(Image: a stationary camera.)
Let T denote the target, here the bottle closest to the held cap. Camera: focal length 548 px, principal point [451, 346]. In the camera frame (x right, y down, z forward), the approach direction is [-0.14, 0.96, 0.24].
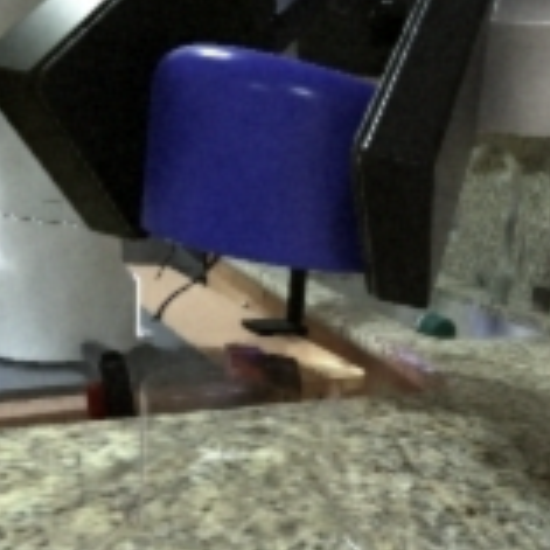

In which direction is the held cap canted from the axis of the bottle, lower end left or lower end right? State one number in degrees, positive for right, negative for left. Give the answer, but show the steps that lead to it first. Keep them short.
Lower end at [281, 247]
20 mm back along its center line: [301, 79]
If it were straight, that would be at [292, 78]
The difference has a component of 8.6 px right
At about 8.91 px/mm, that's 8.6 / 8.91 = 1.0 mm
Its top leans asin(1.0 / 20) = 3° that way, so its lower end points left
Answer: -3

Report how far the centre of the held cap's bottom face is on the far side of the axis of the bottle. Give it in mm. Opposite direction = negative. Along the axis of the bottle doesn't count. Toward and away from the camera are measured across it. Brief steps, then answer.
Lower end at [281, 247], bottle at [245, 384]
Gap along the axis ≈ 19.7 mm
Pushed straight on, it lands at [272, 392]
Its miss has a component of 7.2 px toward the camera
Scale that way ≈ 2.47 px/mm
Offset = 7.2 / 2.47 = 2.9 mm
Answer: -2.9

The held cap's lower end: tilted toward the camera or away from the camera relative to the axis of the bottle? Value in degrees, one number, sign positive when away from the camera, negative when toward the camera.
2
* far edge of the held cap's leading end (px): [280, 233]
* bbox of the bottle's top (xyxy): [140, 357, 337, 419]
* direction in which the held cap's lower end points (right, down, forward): [-0.19, 0.95, 0.25]
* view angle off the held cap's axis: 82°
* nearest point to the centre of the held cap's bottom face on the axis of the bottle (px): [253, 241]
